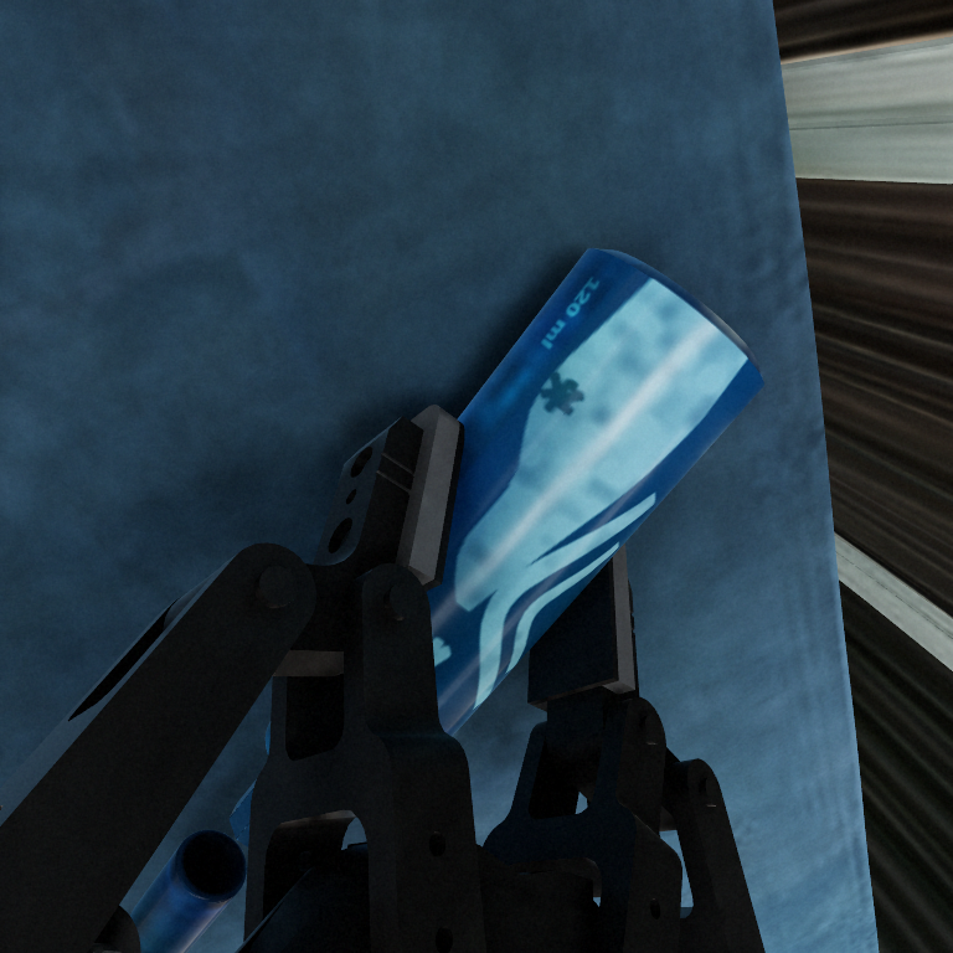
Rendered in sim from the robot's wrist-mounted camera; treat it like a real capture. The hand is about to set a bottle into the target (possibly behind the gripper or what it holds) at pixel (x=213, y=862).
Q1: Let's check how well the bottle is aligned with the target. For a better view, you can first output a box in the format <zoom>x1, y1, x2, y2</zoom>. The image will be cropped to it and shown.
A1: <zoom>140, 740, 300, 900</zoom>
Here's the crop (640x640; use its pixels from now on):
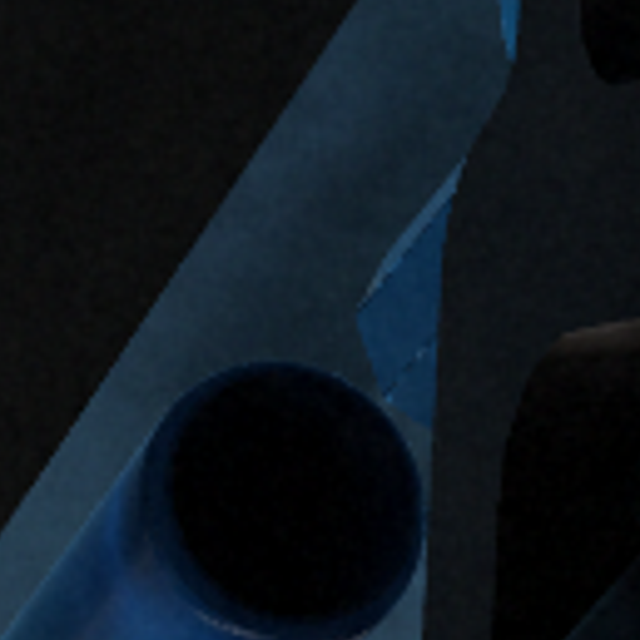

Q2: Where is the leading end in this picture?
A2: (462, 340)

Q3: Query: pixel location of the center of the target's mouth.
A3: (294, 491)

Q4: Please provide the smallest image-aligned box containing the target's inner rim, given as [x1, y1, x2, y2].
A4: [171, 373, 411, 616]

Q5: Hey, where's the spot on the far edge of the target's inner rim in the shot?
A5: (363, 405)

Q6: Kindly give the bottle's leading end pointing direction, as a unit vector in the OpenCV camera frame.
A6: [-0.61, 0.77, 0.20]

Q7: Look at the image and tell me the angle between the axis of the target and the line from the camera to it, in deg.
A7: 43 degrees

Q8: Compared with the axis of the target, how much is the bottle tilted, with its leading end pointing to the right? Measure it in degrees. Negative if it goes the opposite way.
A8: -1

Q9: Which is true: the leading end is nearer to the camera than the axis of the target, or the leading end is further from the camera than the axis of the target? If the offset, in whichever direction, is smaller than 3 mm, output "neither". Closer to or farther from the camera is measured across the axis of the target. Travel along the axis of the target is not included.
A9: neither

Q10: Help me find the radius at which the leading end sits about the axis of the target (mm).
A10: 2.9 mm

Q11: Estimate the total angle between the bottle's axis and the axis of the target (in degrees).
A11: 1 degree
